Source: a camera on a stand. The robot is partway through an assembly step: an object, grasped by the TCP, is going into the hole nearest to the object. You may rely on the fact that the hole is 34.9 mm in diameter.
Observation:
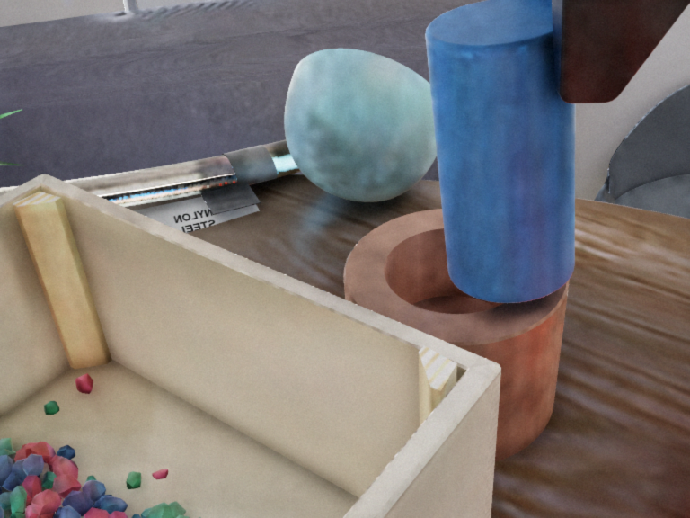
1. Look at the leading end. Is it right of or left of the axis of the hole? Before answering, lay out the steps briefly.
Leading end at (510, 267), hole at (454, 268)
Gap along the axis ≈ 3.9 mm
Pushed straight in, it lands at (509, 280)
Its miss has a component of 55.4 px right
Scale that way ≈ 4.16 px/mm
Offset = 55.4 / 4.16 = 13.3 mm
Answer: Right
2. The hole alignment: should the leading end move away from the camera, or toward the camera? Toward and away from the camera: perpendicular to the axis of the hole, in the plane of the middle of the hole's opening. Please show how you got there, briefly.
Leading end at (510, 267), hole at (454, 268)
Gap along the axis ≈ 3.9 mm
Pushed straight in, it lands at (509, 280)
Its miss has a component of 9.5 px toward the camera
Scale that way ≈ 2.5 px/mm
Offset = 9.5 / 2.5 = 3.8 mm
Answer: Away
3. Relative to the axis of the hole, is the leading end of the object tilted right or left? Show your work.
Leading end at (510, 267)
50 mm back along its center line: (499, 67)
If it were straight, that would be at (524, 70)
The difference has a component of 24.8 px left
At about 4.99 px/mm, that's 24.8 / 4.99 = 5.0 mm
Its top leans asin(5.0 / 50) = 6° that way, so its leading end points right
Answer: Right
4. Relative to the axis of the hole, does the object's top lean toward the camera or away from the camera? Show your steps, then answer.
If it were straight, the object would be seen about 53° from end-on
It's seen about 56° from end-on
Its top leans 56 - 53 = 3° away from the camera, so its leading end points toward the camera
Answer: Away
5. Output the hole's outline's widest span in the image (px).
142 px
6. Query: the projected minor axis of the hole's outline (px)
86 px
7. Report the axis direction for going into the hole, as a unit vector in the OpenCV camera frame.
[0.06, 0.80, 0.59]
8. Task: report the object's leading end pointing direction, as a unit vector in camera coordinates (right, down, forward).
[0.15, 0.83, 0.54]
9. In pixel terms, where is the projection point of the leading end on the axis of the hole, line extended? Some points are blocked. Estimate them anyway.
(454, 255)
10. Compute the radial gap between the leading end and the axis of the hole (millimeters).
13.9 mm
